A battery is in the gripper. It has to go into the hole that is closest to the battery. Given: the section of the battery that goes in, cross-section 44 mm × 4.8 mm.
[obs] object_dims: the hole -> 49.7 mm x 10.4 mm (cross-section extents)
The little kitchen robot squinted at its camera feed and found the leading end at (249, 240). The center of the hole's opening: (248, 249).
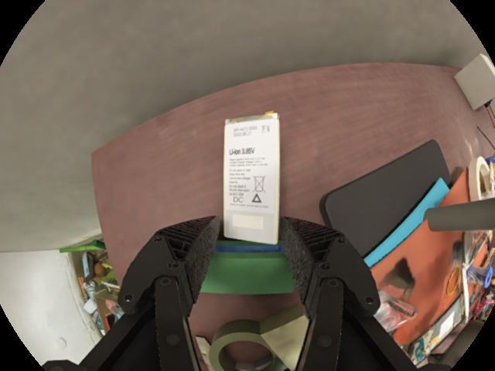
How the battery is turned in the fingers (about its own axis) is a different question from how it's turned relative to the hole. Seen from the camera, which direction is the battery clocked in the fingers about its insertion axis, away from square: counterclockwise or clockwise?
clockwise
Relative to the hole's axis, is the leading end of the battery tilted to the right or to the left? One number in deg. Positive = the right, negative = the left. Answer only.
-1
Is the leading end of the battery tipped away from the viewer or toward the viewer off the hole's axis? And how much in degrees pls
toward, 9°
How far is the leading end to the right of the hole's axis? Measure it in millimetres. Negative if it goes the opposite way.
0.5
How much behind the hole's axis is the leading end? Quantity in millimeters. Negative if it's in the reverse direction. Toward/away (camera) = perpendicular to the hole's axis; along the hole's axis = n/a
-0.4
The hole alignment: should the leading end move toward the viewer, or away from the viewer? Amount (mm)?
away, 0.4 mm
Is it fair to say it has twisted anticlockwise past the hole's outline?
No
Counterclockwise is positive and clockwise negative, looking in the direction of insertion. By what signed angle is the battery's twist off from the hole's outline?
-24°
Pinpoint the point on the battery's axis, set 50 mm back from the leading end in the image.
(250, 174)
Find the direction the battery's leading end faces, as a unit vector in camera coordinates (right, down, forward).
[-0.01, 1.00, 0.04]
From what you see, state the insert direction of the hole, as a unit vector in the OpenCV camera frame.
[0.01, 0.98, 0.20]
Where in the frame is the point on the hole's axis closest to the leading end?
(248, 240)
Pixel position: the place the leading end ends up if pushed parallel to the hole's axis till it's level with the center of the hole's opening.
(249, 249)
